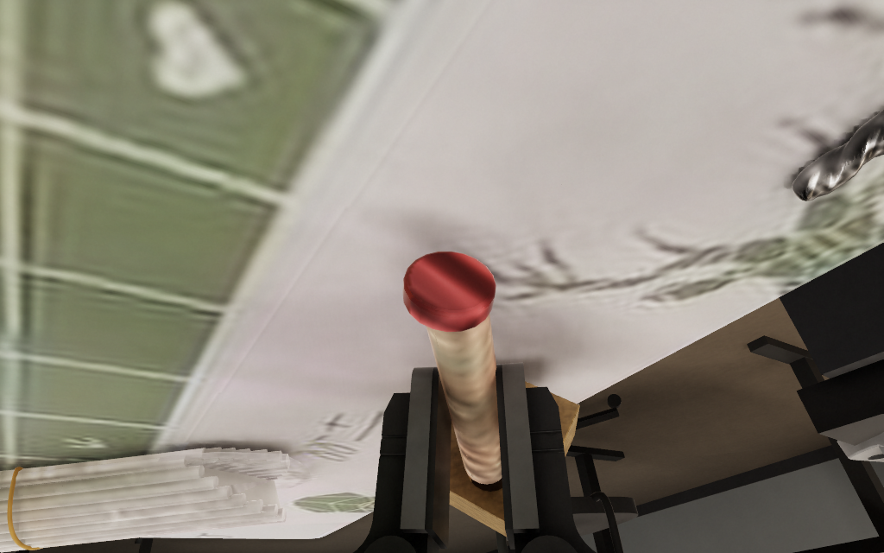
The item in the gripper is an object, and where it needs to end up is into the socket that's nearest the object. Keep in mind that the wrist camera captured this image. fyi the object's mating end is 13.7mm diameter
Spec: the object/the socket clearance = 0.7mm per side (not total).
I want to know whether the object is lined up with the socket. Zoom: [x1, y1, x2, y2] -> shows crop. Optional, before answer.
[420, 380, 560, 520]
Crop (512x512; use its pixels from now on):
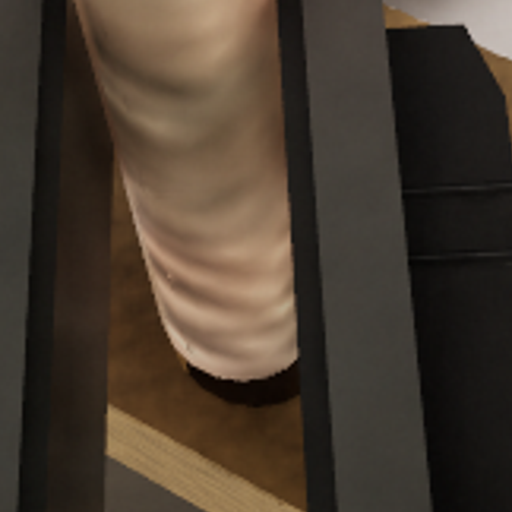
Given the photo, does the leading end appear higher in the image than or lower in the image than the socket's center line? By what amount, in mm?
Lower, 0.7 mm
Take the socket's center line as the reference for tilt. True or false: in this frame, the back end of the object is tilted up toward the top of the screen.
True
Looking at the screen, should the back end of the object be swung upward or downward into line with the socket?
downward
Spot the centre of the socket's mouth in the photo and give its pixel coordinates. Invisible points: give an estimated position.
(254, 315)
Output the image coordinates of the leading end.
(242, 303)
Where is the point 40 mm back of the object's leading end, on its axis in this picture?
(192, 51)
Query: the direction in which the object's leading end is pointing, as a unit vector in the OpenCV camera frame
[0.15, 0.69, 0.71]
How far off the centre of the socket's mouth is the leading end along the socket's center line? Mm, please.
Hard to tell from nearly end-on: about 0 to 14 mm. A side view would settle it.
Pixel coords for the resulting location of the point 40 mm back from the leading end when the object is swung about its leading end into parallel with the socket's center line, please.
(195, 141)
